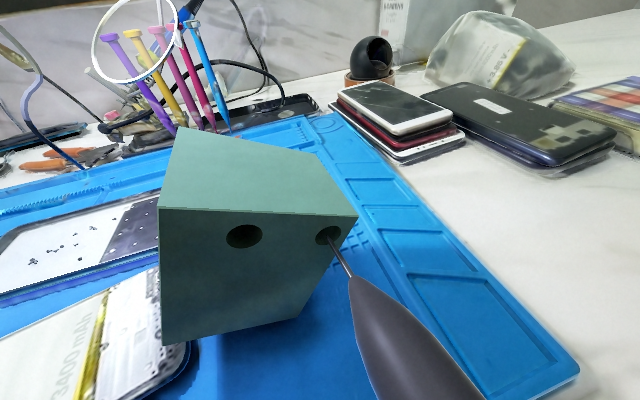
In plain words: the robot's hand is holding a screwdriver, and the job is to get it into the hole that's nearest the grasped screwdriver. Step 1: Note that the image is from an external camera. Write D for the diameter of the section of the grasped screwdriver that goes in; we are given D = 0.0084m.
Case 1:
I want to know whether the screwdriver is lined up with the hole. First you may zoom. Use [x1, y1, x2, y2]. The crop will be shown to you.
[280, 190, 420, 330]
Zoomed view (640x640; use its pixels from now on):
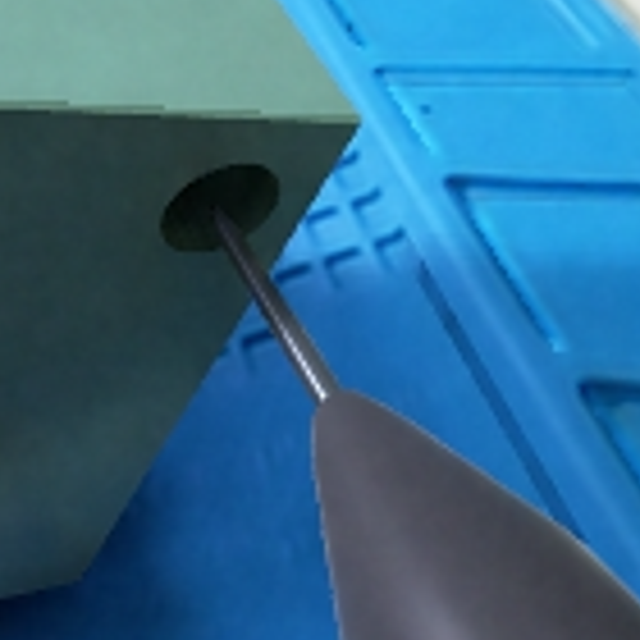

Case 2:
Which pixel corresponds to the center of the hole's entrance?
(221, 209)

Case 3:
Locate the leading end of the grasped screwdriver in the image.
(212, 209)

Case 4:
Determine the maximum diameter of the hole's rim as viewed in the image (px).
130 px

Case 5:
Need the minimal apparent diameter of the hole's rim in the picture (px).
75 px

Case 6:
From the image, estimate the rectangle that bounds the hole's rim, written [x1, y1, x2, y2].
[160, 163, 279, 252]

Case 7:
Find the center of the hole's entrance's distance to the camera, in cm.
8.2 cm

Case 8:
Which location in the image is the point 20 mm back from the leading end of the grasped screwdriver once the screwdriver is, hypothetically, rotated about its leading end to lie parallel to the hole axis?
(326, 434)

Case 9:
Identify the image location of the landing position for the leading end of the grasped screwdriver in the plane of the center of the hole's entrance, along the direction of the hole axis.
(209, 202)

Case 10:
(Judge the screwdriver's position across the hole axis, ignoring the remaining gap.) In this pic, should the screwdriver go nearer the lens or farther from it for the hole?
Farther

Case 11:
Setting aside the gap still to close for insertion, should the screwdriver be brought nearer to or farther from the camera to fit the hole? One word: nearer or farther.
farther

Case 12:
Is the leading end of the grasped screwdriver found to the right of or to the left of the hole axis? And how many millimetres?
Left, 0.6 mm

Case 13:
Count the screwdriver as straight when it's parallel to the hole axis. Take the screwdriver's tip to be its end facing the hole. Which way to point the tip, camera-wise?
Toward the camera.

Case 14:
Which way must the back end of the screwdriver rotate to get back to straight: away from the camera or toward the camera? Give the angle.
Away from the camera, 18.6°
